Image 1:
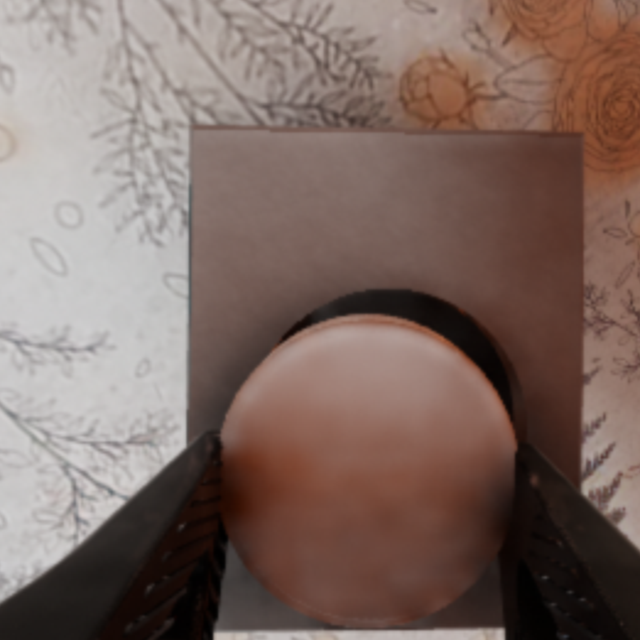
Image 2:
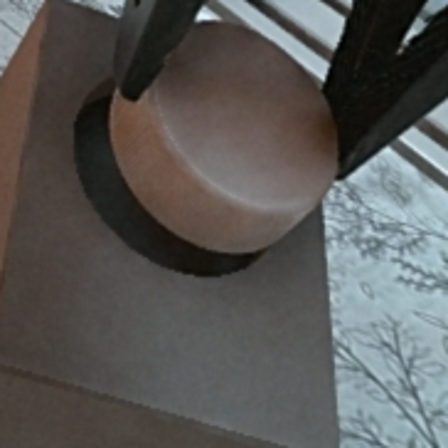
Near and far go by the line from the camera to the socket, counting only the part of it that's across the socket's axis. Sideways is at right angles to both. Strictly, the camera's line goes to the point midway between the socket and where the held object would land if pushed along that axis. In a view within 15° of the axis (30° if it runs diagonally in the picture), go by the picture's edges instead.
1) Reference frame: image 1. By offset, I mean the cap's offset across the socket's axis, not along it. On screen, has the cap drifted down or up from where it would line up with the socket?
Down

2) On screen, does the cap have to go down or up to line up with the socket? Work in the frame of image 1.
Up

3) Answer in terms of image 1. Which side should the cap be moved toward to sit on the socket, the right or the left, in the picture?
right

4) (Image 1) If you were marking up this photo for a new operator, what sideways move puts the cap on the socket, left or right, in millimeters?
Right, 3 mm

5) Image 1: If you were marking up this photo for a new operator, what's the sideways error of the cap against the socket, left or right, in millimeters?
Left, 3 mm

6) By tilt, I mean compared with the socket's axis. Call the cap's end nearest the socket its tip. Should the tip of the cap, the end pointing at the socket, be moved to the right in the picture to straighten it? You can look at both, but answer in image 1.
No

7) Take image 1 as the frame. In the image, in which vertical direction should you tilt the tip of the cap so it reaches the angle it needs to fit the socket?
Up

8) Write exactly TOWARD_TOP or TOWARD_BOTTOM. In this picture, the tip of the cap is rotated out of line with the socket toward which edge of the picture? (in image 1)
TOWARD_BOTTOM

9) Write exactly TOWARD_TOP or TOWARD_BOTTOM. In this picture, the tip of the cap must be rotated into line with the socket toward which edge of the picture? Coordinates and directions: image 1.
TOWARD_TOP
